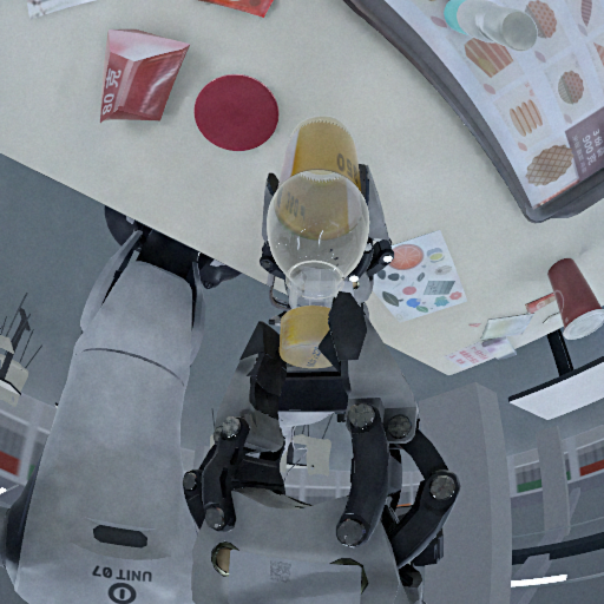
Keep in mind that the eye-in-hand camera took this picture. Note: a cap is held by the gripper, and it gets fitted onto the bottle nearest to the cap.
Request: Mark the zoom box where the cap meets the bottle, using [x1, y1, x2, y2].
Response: [250, 280, 370, 400]
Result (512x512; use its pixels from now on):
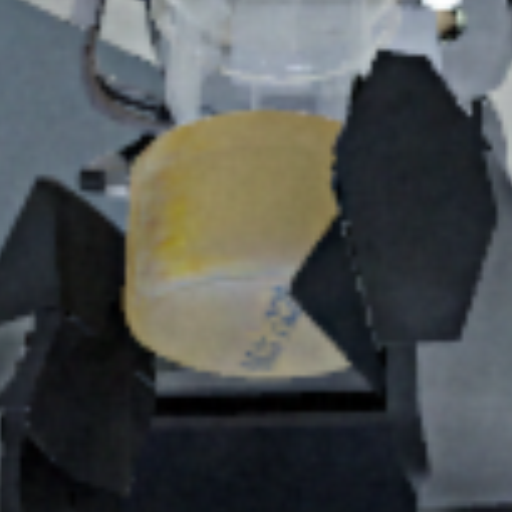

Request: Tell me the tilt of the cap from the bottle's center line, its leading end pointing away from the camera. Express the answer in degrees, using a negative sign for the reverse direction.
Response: -1

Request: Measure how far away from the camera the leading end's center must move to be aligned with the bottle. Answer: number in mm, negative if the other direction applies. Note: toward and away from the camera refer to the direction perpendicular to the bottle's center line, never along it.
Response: 4

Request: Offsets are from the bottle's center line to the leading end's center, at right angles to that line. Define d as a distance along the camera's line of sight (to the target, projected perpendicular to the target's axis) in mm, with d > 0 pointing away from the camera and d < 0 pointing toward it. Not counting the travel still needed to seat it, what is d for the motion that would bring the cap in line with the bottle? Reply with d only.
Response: 4
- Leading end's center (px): (268, 182)
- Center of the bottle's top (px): (270, 117)
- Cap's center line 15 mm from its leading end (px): (266, 312)
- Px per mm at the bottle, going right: 8.9
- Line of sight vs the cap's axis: 60°
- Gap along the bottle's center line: 11 mm
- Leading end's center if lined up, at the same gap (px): (266, 202)
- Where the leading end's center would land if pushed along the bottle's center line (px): (272, 95)
